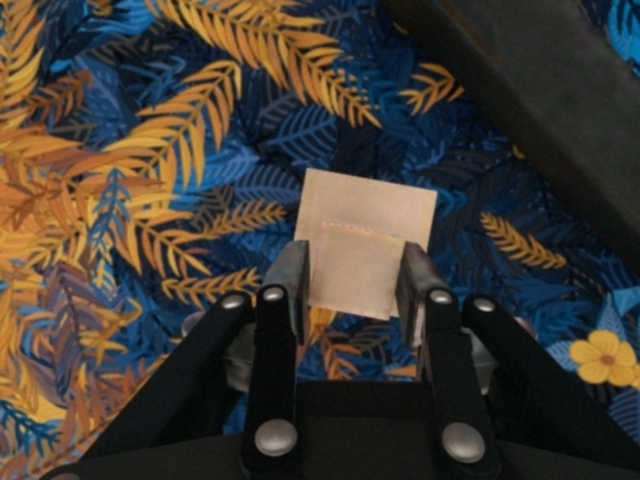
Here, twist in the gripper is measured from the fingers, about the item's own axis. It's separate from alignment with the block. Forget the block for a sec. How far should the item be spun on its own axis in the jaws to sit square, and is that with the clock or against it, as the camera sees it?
10 degrees against the clock
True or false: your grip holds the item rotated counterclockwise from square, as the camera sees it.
False
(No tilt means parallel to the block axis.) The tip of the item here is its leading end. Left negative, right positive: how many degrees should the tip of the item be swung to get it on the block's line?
-4°
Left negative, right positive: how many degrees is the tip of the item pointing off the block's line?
4°
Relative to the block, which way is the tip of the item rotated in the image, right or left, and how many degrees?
Right, 4 degrees
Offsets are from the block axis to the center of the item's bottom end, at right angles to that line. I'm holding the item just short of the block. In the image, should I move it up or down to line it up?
up
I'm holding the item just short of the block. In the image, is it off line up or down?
down
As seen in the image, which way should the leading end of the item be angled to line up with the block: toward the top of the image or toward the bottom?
bottom
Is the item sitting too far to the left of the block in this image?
Yes
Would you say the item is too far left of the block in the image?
Yes
